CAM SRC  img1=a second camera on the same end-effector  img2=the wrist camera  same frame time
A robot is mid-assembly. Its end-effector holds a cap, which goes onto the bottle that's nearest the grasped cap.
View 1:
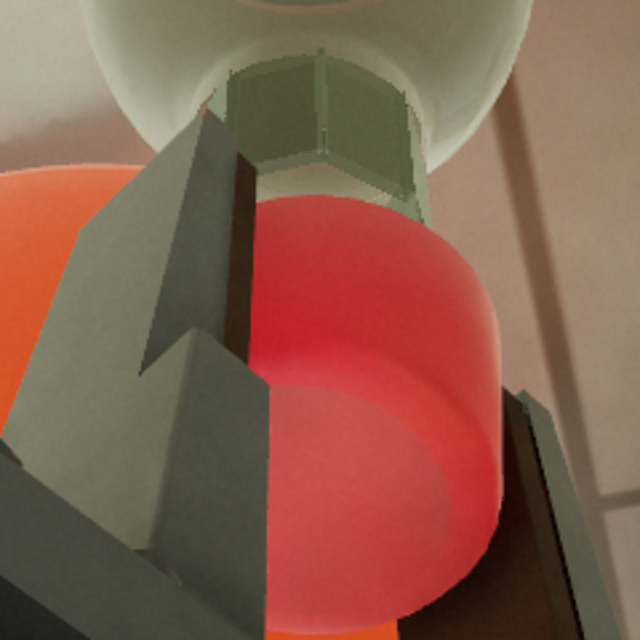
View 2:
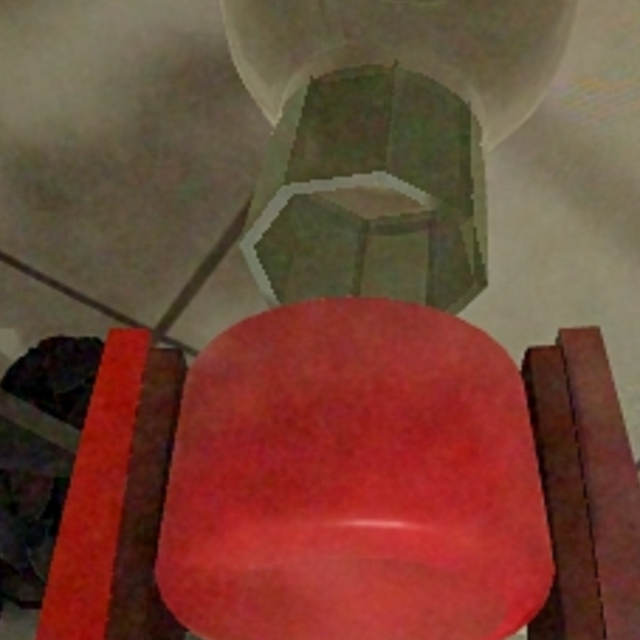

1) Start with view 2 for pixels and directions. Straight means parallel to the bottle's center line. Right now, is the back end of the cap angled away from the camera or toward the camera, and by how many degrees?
Toward the camera, 2.4 degrees
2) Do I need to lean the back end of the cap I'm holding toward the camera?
No.
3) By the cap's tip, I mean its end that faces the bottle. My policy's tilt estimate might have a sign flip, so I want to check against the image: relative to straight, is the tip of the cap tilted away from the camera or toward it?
The tip is tilted away from the camera.
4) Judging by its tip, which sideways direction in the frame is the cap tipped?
Left
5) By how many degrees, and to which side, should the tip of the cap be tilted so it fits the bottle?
5.7° to the right
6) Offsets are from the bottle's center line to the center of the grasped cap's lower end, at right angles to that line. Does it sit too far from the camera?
Yes.
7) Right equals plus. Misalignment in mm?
0.6 mm
